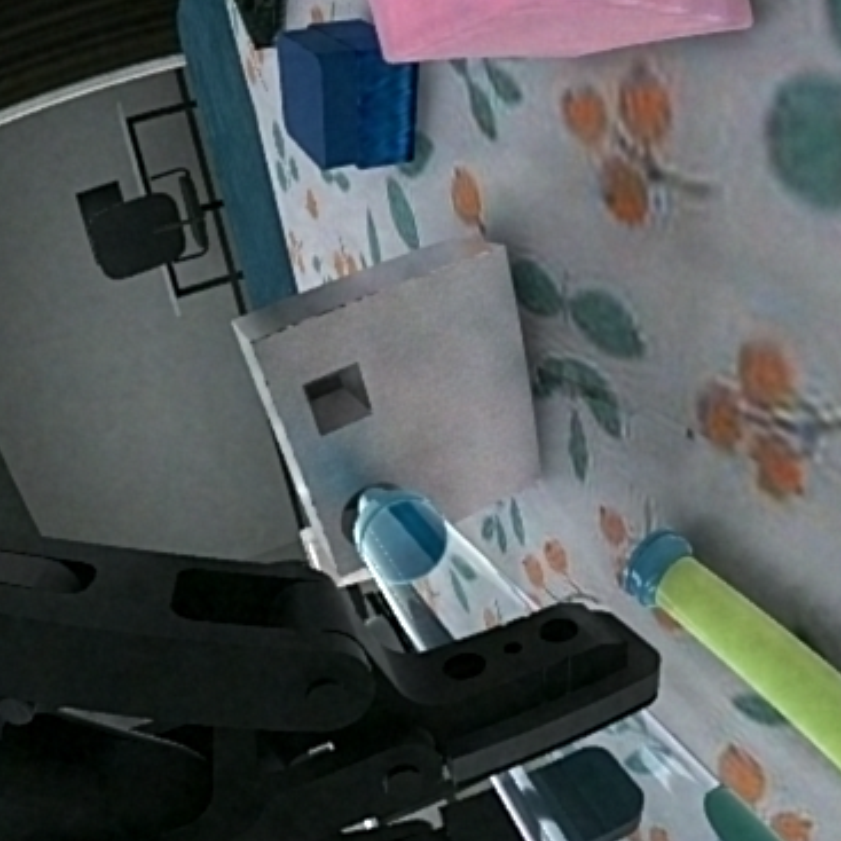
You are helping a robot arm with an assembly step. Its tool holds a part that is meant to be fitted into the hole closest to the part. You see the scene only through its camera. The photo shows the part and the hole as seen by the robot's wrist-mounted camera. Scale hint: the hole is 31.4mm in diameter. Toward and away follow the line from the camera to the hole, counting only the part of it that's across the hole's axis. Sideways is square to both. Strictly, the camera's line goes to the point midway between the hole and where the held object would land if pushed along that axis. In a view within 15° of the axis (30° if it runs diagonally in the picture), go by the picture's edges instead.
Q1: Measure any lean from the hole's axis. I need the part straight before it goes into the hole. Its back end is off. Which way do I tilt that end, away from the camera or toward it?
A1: Away from the camera.

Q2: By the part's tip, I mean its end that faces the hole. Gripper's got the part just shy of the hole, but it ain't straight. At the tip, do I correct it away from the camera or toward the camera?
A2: Toward

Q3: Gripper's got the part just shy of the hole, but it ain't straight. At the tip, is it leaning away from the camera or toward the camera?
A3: Away

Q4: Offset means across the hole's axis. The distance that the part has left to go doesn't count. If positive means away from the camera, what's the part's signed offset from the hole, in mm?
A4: -7.9 mm

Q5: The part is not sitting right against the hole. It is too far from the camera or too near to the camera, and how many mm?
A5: Too near to the camera, by 7.9 mm.
